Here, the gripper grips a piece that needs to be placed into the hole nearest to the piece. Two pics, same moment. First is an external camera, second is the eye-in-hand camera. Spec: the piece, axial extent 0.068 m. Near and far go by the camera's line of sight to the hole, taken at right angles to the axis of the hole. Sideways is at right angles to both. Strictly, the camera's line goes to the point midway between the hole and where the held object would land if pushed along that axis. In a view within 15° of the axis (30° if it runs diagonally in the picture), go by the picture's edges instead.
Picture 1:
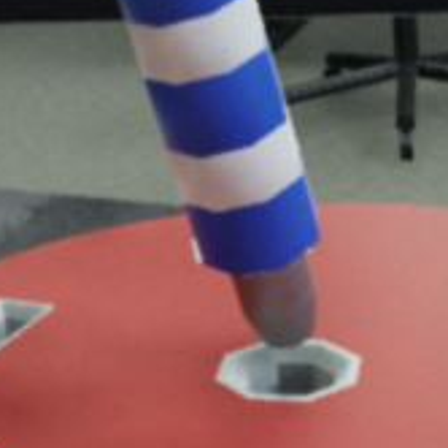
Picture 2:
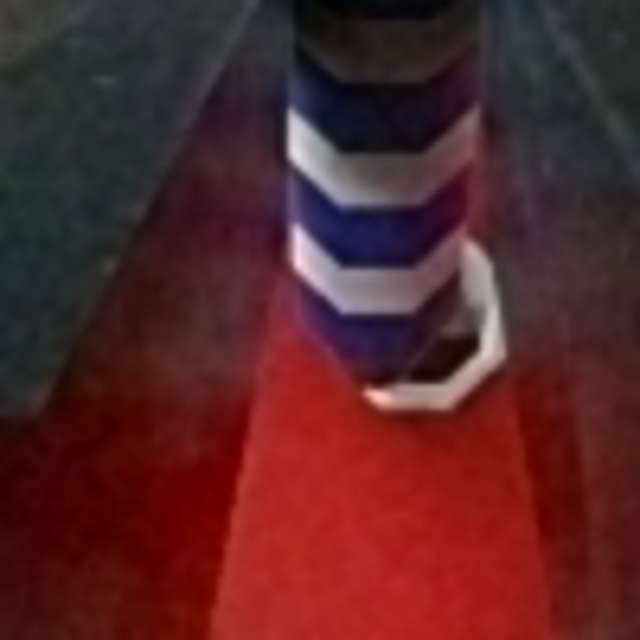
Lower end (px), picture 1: x=289, y=333
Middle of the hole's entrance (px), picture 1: x=288, y=368
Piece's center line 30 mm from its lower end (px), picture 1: x=212, y=80
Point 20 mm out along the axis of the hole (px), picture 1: x=273, y=180
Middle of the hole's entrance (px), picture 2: x=426, y=320
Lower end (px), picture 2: x=376, y=356
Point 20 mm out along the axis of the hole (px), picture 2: x=366, y=193
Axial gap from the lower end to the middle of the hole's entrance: 1.7 mm
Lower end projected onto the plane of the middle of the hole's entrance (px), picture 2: x=381, y=365
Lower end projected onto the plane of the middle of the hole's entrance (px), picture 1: x=290, y=348
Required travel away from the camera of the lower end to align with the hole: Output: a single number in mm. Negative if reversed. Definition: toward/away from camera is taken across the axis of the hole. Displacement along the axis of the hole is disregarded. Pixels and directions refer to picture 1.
-4.9
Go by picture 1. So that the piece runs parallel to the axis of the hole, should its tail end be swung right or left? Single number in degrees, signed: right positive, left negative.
11
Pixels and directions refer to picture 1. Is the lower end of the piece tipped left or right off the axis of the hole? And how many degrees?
Right, 11 degrees
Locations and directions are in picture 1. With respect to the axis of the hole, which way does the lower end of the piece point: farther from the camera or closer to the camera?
Farther
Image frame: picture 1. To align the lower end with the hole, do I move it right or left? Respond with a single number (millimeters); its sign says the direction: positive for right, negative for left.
-0.4
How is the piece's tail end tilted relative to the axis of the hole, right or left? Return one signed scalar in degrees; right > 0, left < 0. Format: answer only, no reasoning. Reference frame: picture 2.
13
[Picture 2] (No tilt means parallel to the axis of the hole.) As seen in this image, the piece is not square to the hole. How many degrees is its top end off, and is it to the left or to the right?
13 degrees, to the right
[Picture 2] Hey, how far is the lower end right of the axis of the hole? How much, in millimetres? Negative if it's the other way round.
-4.7
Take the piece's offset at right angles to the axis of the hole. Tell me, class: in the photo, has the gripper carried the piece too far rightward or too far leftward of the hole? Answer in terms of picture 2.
It has carried it too far leftward.
